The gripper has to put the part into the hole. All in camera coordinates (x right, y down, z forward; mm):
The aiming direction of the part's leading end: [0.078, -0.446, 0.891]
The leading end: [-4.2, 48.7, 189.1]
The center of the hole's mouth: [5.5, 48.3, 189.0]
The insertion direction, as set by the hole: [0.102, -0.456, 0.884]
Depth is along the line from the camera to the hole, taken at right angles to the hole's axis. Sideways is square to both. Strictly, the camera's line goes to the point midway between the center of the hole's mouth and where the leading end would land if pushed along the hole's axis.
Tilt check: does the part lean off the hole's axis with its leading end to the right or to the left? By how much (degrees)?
1° left

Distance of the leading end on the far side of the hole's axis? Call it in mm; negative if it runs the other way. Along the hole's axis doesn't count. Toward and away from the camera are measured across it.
1.4

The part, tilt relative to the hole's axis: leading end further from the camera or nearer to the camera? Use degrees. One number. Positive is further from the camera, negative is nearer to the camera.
1

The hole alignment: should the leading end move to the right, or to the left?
right
